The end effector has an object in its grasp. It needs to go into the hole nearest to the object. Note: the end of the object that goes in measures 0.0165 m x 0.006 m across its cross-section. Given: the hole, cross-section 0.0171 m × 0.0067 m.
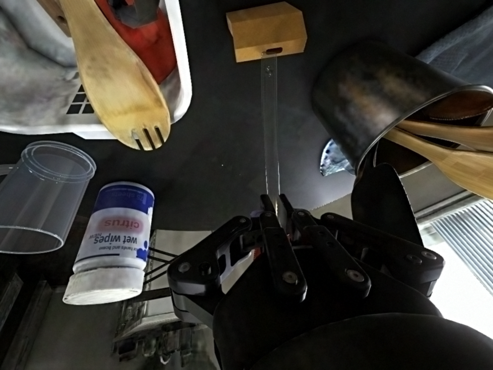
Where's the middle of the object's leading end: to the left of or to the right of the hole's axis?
left

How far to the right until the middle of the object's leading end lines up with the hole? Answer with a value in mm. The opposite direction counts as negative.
5.4

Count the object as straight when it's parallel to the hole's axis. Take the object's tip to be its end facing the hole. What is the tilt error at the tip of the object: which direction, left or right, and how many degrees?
Right, 7°

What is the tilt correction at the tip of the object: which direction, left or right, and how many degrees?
Left, 7°

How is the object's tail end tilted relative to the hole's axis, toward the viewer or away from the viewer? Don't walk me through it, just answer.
away

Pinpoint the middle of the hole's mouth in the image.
(274, 51)

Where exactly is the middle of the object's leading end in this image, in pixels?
(269, 53)

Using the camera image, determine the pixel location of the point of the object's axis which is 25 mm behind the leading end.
(269, 76)

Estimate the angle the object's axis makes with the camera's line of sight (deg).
48

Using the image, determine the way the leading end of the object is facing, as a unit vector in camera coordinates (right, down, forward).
[-0.01, -0.99, 0.10]

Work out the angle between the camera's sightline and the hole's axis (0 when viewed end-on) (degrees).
45

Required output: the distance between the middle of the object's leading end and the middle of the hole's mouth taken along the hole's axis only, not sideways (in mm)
1.5

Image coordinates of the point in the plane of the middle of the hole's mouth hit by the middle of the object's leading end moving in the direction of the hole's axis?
(268, 52)

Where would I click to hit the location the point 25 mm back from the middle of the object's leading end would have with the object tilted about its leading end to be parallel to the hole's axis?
(272, 74)
